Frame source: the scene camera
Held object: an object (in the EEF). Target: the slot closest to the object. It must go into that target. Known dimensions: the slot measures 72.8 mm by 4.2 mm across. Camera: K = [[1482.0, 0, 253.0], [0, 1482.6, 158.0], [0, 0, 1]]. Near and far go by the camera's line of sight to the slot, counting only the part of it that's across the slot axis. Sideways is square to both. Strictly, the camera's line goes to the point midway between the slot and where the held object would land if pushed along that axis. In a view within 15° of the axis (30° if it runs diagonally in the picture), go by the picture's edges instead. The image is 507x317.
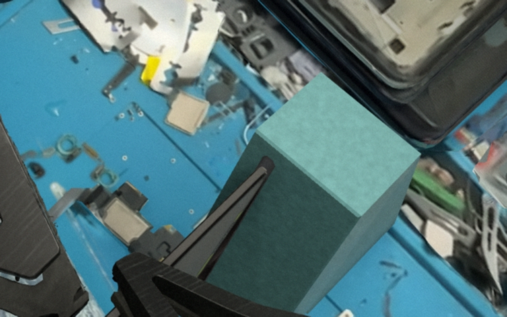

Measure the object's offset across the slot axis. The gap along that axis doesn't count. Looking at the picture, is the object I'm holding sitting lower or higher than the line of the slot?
higher
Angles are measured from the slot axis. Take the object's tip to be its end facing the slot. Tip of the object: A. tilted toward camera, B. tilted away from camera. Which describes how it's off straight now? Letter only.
B
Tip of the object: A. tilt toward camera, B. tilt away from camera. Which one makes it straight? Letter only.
A
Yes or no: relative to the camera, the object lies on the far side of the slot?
No
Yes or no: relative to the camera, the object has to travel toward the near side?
No
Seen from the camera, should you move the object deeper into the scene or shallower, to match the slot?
Deeper
